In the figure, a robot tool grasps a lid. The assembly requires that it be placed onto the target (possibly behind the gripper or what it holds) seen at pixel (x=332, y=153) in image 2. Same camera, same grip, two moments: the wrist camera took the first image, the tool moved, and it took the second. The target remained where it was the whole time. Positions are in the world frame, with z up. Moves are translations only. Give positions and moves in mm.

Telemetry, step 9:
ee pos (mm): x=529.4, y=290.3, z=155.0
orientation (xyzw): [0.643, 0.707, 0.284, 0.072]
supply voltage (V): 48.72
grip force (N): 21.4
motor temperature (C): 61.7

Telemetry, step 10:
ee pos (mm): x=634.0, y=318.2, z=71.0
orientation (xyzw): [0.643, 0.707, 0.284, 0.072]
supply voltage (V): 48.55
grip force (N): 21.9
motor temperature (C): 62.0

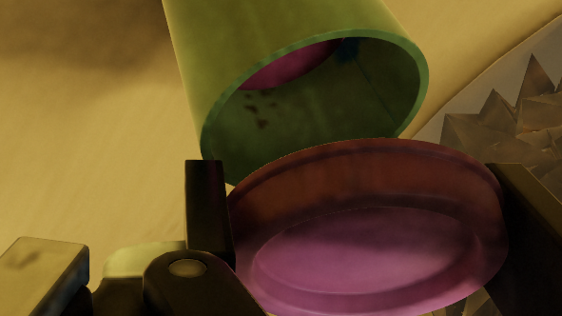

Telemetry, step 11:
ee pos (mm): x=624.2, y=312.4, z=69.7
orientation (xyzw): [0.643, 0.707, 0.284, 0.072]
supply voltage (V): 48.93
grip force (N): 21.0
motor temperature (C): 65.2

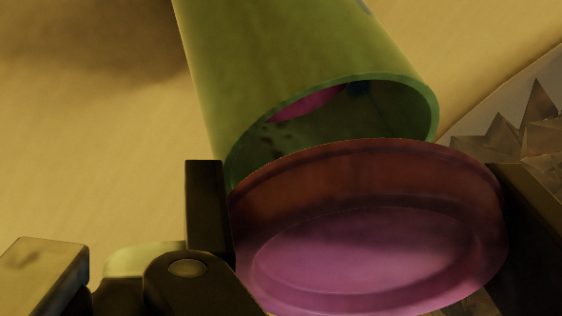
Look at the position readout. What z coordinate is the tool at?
69.7
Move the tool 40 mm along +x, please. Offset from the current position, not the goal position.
x=40.0, y=0.0, z=0.0
